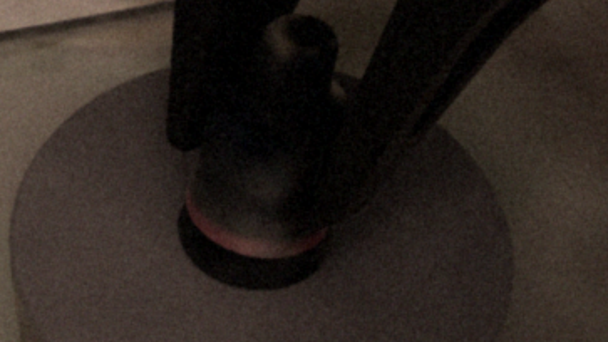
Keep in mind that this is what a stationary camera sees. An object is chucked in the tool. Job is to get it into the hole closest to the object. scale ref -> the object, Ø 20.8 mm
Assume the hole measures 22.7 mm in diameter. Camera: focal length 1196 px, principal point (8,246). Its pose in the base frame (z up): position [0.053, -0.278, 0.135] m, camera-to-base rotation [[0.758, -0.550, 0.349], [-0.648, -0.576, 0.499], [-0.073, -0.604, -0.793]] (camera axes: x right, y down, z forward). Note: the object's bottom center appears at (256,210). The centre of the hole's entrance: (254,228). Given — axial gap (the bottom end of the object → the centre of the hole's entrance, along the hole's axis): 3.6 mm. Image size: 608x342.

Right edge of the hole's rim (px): (333,238)
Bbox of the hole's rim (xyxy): [177, 170, 332, 290]
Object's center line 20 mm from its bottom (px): (285,101)
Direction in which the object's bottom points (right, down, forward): [-0.05, 0.72, 0.69]
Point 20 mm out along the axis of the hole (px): (268,136)
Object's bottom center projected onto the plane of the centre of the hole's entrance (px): (254,226)

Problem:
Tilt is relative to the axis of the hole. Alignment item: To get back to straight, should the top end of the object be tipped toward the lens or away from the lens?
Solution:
The top end should be tipped 10° toward the lens.

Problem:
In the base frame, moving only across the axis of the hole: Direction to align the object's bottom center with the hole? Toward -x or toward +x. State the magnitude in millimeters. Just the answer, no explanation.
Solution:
0.2 mm -x

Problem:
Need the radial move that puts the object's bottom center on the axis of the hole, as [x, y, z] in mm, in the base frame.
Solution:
[-0.2, -0.3, 0.0]

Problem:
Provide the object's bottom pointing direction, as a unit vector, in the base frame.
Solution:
[-0.19, -0.04, -0.98]
